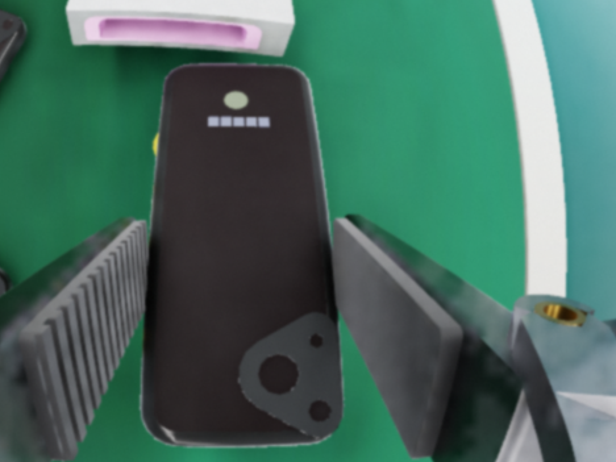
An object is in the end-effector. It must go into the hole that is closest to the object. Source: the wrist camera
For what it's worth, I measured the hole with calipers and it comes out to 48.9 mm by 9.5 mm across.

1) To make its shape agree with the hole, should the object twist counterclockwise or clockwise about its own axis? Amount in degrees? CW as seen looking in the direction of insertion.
7° clockwise
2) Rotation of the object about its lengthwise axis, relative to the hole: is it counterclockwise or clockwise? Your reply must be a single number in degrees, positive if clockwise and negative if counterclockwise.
-7
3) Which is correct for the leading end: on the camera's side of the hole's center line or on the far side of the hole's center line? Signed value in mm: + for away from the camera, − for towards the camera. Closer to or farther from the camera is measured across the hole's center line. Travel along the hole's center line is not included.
10
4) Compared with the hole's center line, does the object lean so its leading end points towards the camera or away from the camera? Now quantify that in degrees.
5° away
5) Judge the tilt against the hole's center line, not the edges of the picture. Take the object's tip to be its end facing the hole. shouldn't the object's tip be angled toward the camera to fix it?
yes
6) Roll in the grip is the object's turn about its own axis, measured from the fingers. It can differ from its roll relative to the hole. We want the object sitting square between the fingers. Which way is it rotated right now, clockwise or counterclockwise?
Right now it's rotated clockwise, by 2°.
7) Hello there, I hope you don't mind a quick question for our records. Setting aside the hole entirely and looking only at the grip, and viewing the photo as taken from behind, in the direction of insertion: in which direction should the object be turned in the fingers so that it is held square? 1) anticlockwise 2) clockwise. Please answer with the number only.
1
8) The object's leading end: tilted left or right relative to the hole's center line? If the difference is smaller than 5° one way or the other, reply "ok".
ok
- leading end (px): [236, 69]
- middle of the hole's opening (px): [172, 30]
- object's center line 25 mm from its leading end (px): [238, 125]
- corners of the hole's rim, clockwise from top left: [97, 18], [248, 26], [243, 46], [100, 38]
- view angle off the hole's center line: 44°
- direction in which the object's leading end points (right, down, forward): [-0.01, -0.92, 0.40]
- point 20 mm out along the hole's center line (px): [167, 75]
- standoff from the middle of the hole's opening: 8 mm
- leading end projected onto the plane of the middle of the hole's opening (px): [236, 51]
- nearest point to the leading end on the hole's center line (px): [170, 47]
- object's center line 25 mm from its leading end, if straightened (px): [237, 130]
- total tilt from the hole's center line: 5°
